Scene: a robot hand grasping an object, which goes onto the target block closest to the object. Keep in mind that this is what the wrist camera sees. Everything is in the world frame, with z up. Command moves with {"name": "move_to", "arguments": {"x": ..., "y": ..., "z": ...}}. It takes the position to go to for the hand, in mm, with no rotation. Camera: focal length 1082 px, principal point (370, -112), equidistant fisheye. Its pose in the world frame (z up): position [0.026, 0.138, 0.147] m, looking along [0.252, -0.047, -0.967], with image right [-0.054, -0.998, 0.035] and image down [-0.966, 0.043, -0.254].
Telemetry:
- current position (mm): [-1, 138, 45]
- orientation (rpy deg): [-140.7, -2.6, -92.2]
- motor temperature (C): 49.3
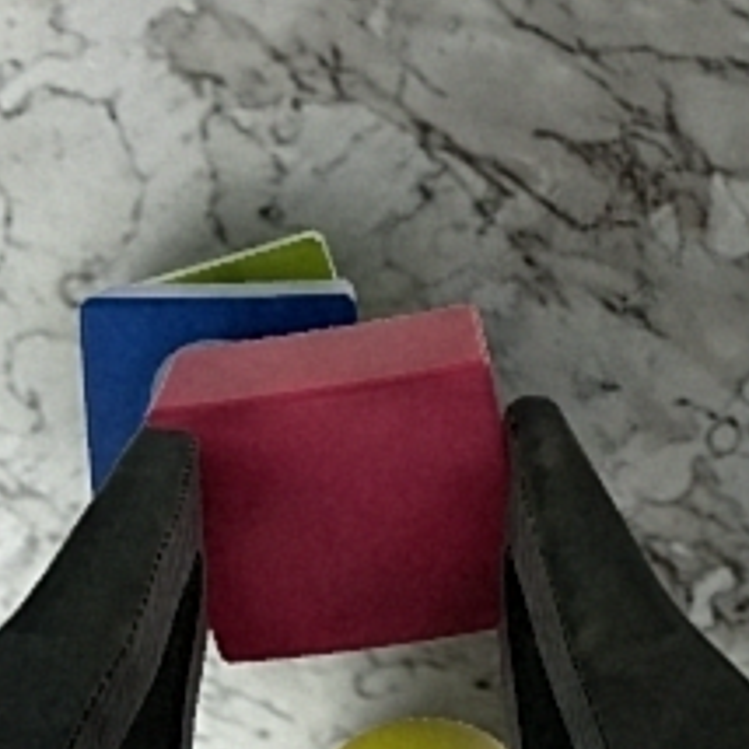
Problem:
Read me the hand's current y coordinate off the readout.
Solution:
138 mm
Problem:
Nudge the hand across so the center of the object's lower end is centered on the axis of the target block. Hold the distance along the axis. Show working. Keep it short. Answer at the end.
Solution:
Now at [-1, 138, 45]
Move by [2, 14, 0]
x: -1 + 2 = 1
y: 138 + 14 = 152
z: 45 + 0 = 45
Answer: {"name": "move_to", "arguments": {"x": 1, "y": 152, "z": 45}}
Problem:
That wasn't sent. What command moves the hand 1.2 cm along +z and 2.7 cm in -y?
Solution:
{"name": "move_to", "arguments": {"x": -1, "y": 111, "z": 57}}
